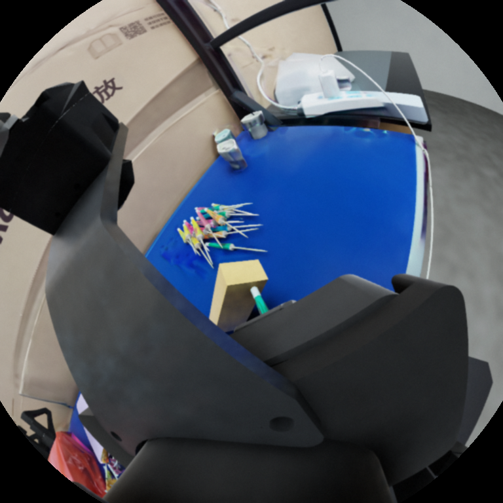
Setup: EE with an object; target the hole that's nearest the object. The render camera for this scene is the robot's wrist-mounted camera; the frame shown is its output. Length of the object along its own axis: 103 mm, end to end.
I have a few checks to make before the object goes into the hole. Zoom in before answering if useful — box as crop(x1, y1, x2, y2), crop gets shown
crop(210, 250, 310, 350)
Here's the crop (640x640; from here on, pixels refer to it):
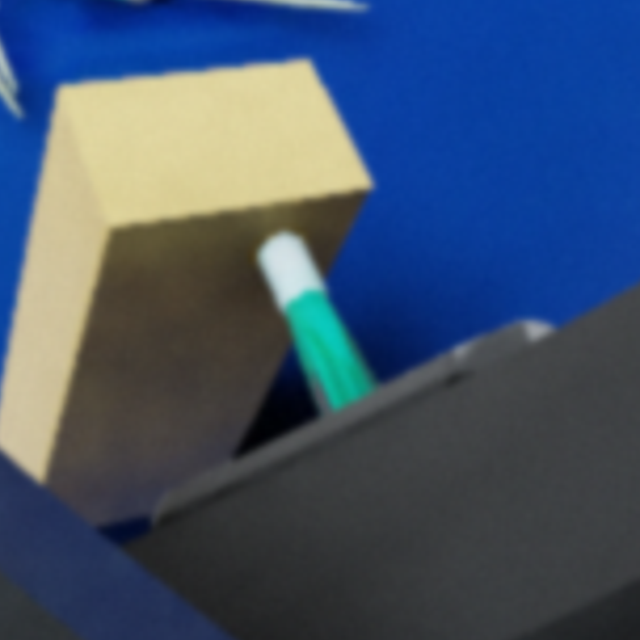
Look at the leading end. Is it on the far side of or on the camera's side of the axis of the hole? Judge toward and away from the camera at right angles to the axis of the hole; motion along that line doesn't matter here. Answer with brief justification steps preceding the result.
Leading end at [276, 241], hole at [277, 248]
Gap along the axis ≈ 1.8 mm
Pushed straight in, it lands at [270, 228]
Its miss has a component of 20.9 px towards the camera
Scale that way ≈ 4.23 px/mm
Offset = 20.9 / 4.23 = 4.9 mm
Answer: Camera's side
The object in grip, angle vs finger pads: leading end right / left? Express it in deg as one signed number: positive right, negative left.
-2
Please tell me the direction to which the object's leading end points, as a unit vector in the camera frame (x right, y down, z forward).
[-0.37, -0.73, 0.58]
